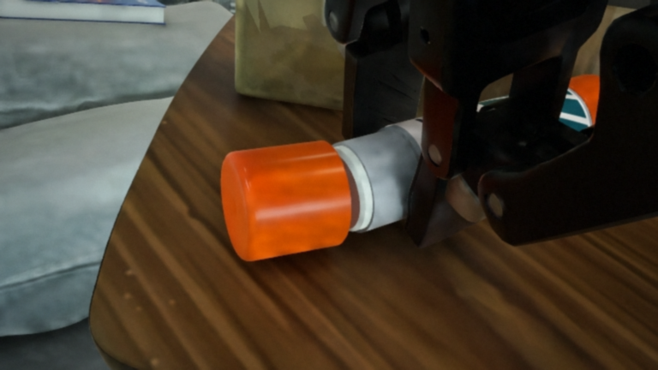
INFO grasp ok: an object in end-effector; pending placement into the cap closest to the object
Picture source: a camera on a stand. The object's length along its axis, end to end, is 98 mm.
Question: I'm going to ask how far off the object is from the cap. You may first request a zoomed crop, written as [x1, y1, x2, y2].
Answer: [260, 90, 440, 270]
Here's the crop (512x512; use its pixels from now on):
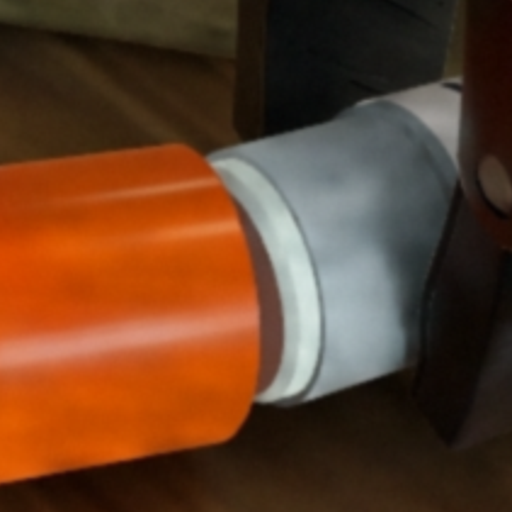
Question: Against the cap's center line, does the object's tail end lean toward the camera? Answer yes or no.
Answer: no
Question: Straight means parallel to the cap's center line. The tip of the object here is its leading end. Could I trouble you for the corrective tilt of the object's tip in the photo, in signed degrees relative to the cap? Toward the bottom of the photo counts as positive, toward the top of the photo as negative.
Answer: -7°
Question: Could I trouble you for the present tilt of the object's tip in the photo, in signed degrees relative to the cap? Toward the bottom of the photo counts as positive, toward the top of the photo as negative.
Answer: +7°
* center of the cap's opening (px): [195, 292]
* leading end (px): [221, 288]
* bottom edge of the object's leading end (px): [253, 407]
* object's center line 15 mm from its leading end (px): [355, 247]
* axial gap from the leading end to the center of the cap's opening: 0.003 m
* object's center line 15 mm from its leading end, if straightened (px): [364, 265]
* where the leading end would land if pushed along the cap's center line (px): [195, 292]
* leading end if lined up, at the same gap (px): [220, 288]
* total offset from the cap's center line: 0.000 m
